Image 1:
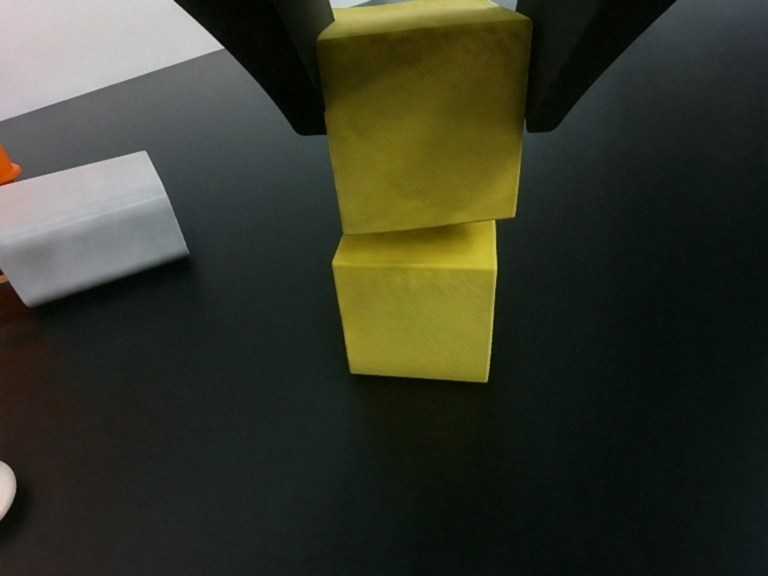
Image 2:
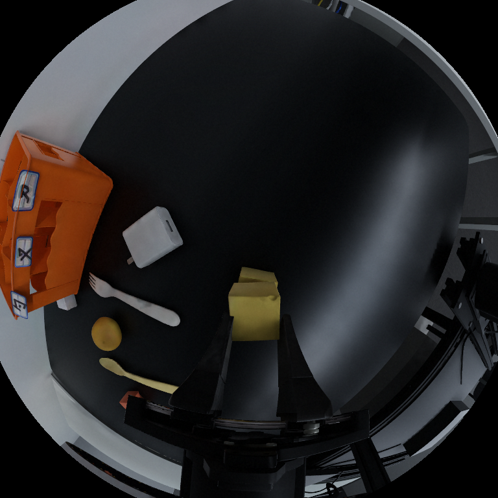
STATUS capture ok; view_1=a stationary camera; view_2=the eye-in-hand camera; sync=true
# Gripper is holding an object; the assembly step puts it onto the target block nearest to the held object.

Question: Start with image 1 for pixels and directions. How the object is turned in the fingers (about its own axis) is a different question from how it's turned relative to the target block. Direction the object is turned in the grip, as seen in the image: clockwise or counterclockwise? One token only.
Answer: counterclockwise
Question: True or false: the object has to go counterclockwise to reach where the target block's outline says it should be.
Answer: False.
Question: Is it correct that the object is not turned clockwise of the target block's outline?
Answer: Yes
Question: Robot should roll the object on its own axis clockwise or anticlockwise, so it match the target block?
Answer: clockwise
